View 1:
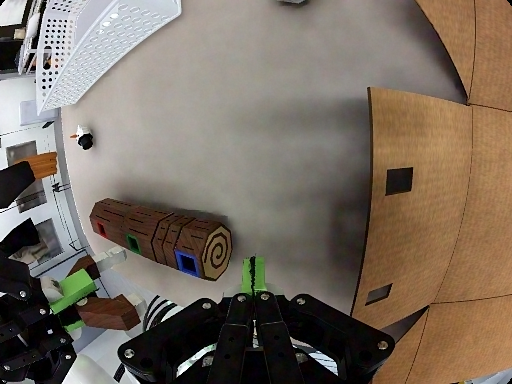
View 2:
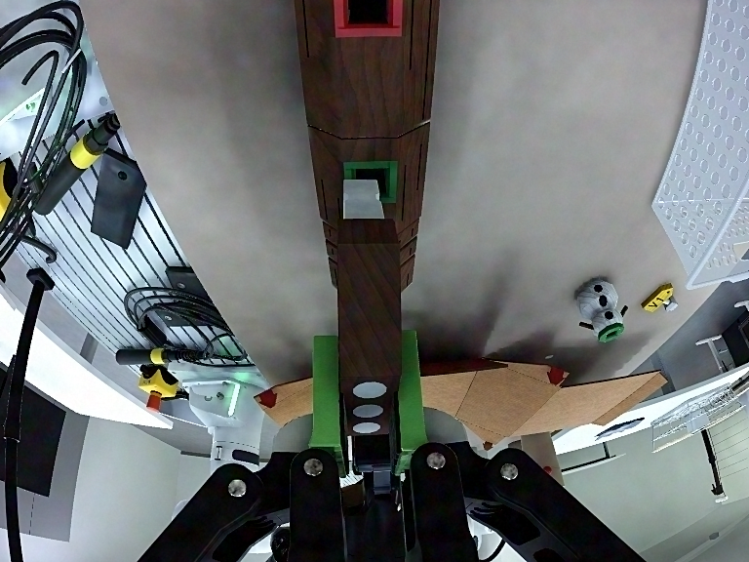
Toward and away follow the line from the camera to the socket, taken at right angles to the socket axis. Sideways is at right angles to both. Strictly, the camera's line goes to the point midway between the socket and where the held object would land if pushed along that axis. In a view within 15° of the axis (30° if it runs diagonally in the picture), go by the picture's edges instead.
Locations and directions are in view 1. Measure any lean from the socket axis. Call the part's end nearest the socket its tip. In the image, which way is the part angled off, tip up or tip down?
Tip down

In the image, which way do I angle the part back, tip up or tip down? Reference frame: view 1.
Tip up

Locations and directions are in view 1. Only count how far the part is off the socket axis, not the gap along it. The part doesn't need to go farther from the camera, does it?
No, it doesn't.

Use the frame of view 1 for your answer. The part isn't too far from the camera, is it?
Yes, it is.

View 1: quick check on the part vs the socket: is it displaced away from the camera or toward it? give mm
away from the camera, 6 mm

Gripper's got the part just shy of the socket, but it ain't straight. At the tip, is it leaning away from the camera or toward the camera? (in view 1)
Toward

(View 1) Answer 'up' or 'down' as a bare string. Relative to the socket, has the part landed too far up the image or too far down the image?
down
